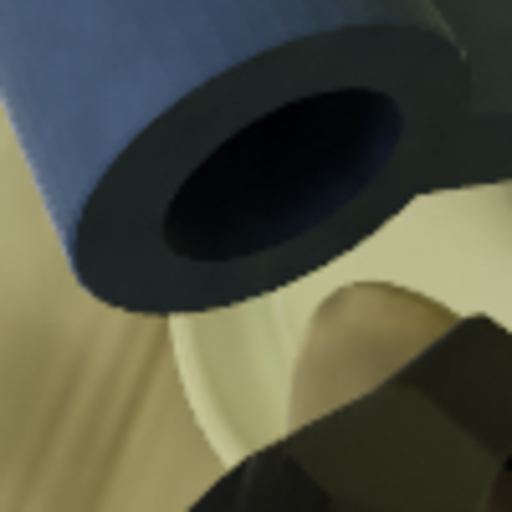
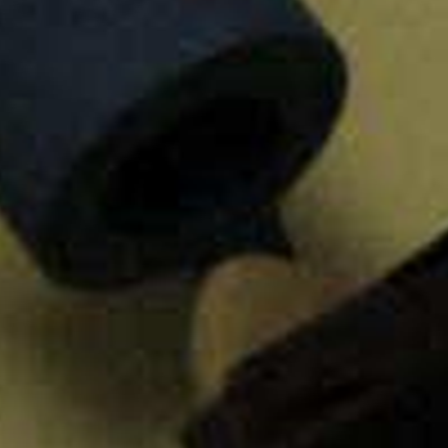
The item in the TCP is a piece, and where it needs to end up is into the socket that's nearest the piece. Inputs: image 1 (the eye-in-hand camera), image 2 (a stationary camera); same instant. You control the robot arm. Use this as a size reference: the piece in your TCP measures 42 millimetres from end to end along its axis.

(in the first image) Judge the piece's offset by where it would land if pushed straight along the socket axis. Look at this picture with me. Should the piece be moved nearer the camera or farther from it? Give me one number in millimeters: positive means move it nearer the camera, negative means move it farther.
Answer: +4 mm

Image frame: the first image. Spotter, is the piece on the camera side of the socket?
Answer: No

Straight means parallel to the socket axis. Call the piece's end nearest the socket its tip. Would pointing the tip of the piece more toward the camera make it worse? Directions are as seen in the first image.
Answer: Yes
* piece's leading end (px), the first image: x=338, y=292
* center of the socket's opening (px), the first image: x=286, y=175
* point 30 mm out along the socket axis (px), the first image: x=430, y=442
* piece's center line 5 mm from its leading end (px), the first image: x=361, y=337
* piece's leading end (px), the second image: x=225, y=265
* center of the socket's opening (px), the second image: x=194, y=164
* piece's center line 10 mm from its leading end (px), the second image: x=268, y=334
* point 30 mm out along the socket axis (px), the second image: x=341, y=358
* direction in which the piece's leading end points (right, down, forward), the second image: [-0.52, -0.76, 0.40]
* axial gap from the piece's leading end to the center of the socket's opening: 11 mm
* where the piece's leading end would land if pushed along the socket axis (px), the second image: x=170, y=193
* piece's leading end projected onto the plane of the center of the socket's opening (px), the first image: x=289, y=200

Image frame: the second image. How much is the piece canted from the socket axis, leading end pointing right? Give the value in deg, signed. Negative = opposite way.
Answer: +4.5

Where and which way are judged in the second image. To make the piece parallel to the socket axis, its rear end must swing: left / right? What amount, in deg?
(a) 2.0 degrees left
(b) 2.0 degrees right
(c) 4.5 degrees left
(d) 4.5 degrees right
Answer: d
